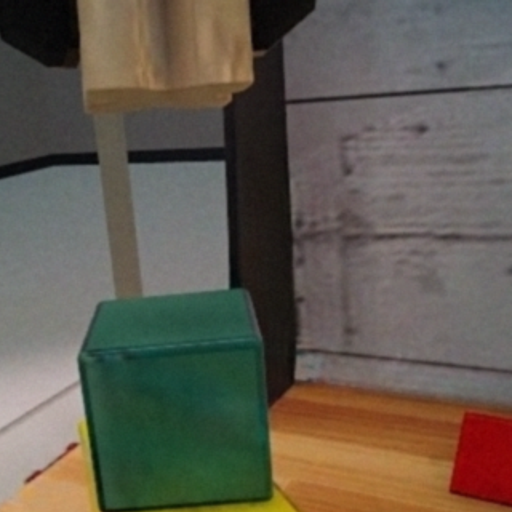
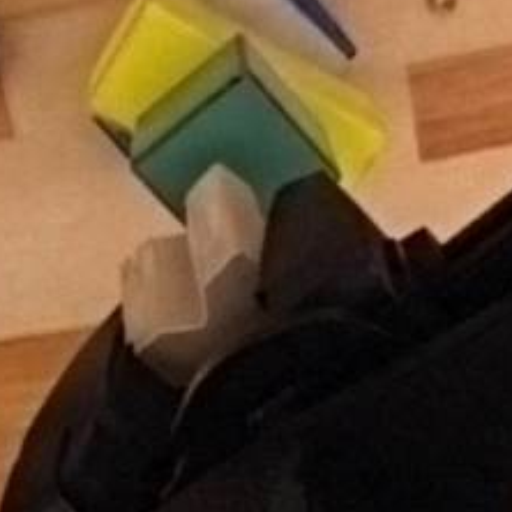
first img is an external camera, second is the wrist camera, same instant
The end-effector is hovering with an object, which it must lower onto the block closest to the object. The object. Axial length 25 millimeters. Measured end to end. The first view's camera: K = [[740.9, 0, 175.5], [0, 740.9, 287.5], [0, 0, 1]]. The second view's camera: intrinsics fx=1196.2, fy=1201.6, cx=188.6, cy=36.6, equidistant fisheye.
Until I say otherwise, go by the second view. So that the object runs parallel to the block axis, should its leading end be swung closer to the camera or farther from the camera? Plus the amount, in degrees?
9° farther

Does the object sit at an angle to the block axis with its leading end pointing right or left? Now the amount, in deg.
5° left

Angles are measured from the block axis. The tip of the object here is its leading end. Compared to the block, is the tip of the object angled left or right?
Left.

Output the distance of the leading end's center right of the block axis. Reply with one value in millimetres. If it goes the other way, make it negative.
-3
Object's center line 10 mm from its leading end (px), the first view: [158, 35]

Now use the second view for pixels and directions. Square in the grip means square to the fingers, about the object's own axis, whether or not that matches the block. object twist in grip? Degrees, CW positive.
-9°

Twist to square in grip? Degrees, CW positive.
+9°
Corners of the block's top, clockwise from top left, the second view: [125, 168], [246, 67], [345, 179], [226, 274]
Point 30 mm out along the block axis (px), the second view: [243, 238]
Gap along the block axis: 37 mm

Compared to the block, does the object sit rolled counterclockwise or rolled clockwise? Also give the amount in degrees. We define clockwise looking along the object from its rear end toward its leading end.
9° counterclockwise

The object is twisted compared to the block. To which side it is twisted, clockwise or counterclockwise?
Counterclockwise
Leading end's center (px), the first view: [163, 100]
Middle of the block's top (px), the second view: [236, 174]
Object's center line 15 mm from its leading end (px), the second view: [236, 310]
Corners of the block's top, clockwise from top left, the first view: [96, 299], [248, 285], [263, 337], [74, 354]
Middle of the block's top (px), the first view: [170, 316]
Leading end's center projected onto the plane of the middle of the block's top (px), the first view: [185, 319]
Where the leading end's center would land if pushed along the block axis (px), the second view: [217, 174]
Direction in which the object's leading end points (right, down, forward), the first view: [0.07, 0.99, 0.11]
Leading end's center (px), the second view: [223, 256]

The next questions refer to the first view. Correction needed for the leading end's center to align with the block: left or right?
Left

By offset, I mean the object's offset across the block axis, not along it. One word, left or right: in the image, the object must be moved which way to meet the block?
left
